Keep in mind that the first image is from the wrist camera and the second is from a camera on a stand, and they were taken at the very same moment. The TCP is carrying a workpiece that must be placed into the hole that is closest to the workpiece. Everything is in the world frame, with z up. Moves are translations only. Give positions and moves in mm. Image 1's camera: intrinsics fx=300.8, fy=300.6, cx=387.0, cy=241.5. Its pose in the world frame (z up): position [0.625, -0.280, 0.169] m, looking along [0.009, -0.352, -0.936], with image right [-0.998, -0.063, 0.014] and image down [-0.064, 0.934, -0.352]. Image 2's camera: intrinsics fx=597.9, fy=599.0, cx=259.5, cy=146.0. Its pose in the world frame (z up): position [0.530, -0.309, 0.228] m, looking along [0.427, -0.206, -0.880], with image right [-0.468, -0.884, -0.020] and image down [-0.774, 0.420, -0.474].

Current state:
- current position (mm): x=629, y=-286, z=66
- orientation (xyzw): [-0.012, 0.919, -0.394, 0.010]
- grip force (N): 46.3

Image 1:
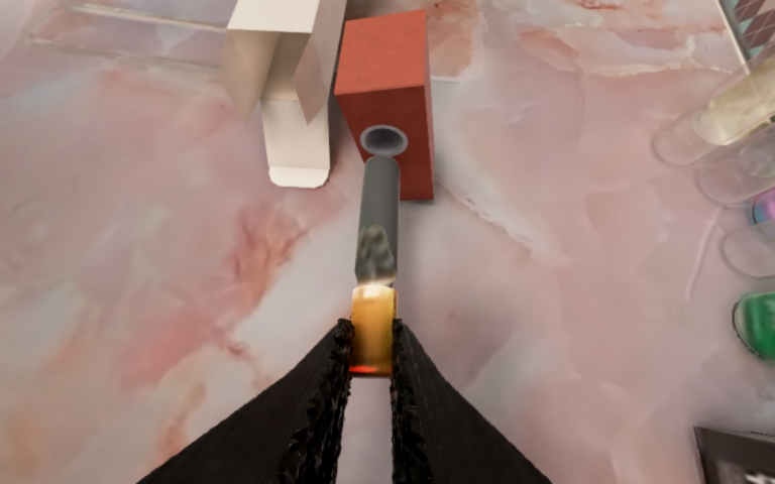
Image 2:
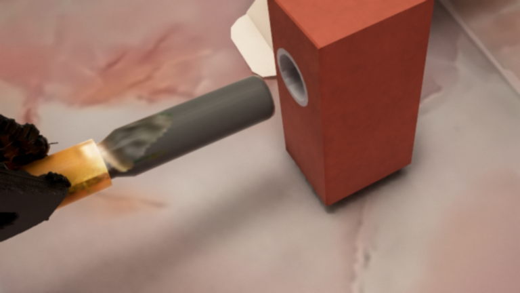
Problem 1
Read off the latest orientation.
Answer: [-0.012, 0.919, -0.394, 0.010]
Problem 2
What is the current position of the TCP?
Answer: x=629, y=-286, z=66
